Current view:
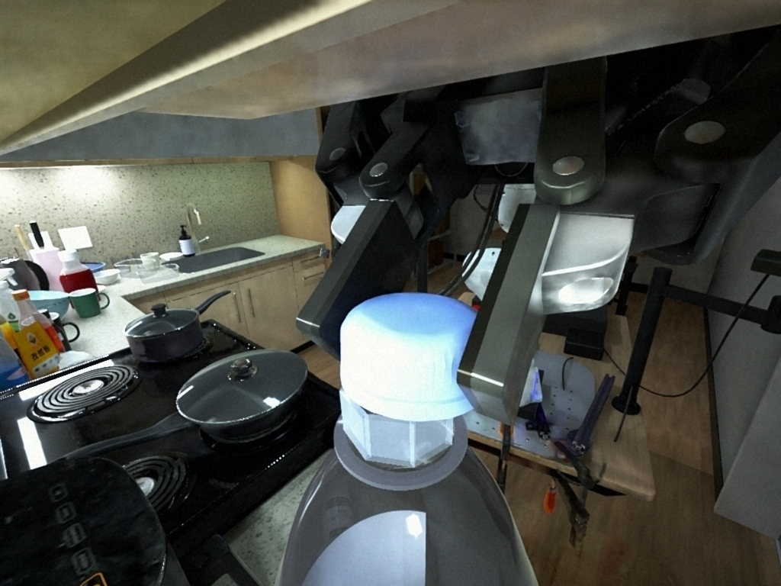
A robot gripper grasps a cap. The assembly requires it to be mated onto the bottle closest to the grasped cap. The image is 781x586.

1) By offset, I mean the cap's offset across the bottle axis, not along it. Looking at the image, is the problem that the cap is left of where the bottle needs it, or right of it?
It's right of it.
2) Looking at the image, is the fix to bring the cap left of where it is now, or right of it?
The fix is to bring it left.
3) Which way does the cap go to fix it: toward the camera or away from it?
Away from the camera, 1.2 mm.
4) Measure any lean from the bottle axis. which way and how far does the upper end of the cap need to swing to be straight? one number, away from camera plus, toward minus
-3°
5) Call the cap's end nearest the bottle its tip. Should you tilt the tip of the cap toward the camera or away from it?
away
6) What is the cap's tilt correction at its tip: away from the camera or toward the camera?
The tip needs 3° away from the camera.
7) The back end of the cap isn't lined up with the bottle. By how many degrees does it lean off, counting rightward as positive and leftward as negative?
+3°
